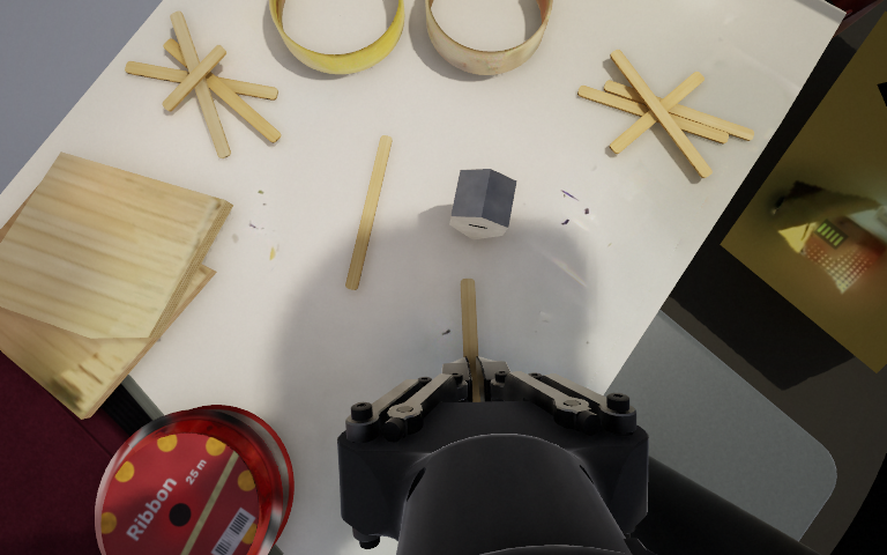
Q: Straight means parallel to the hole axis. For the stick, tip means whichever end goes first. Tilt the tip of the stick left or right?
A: Right

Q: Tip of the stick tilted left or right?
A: Left
